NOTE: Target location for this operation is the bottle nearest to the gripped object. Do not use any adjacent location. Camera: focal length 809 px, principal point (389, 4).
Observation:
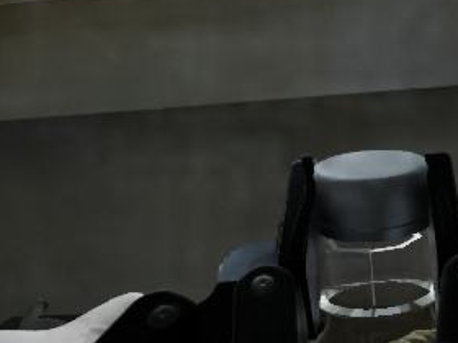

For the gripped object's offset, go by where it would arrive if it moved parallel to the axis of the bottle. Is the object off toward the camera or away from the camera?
toward the camera
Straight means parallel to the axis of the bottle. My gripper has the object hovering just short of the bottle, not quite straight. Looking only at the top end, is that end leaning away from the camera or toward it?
Toward the camera.
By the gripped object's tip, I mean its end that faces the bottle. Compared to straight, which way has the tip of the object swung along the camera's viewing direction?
Away from the camera
